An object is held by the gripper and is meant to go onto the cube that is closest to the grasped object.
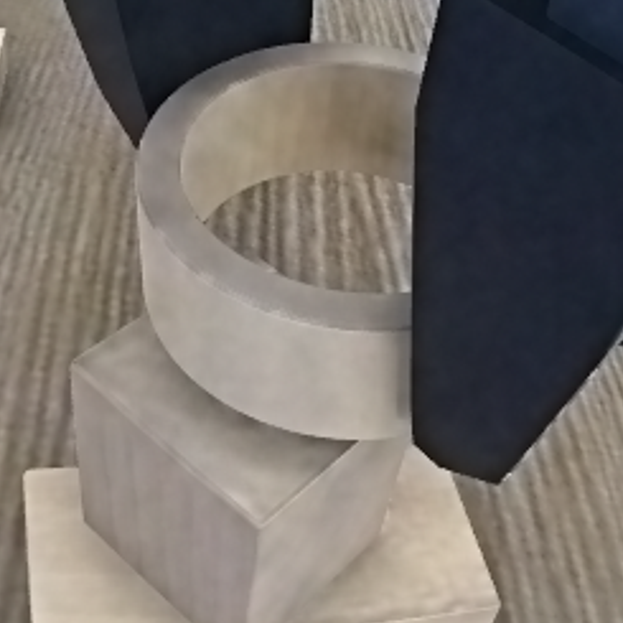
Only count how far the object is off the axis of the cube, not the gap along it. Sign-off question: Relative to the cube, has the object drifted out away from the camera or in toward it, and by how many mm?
Out away from the camera, 4 mm

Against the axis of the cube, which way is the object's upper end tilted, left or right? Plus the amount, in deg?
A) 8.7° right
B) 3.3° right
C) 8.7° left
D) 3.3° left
D

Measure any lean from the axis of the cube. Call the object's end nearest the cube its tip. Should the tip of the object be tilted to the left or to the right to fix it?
The tip should be tilted to the left.

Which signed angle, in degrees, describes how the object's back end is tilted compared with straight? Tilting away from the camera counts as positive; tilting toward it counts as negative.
-3.7°

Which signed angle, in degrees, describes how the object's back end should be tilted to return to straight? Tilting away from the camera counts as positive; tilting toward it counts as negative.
+3.7°

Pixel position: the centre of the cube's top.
(252,369)

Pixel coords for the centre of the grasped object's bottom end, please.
(343,274)

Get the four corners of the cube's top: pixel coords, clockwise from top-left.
(62,356), (248,244), (438,380), (258,530)

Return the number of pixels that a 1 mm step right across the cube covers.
9.2

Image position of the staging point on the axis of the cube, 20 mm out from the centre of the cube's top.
(270,226)

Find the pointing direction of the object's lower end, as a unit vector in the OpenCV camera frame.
[-0.13, 0.68, 0.72]

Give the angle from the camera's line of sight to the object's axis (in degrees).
45.0°

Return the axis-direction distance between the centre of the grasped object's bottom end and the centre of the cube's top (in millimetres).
12 mm

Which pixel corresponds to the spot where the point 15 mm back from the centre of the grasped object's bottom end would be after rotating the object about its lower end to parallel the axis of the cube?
(367,156)

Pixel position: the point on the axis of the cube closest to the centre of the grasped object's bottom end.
(262,286)

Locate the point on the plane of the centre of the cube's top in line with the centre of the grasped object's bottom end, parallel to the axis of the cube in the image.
(327,355)
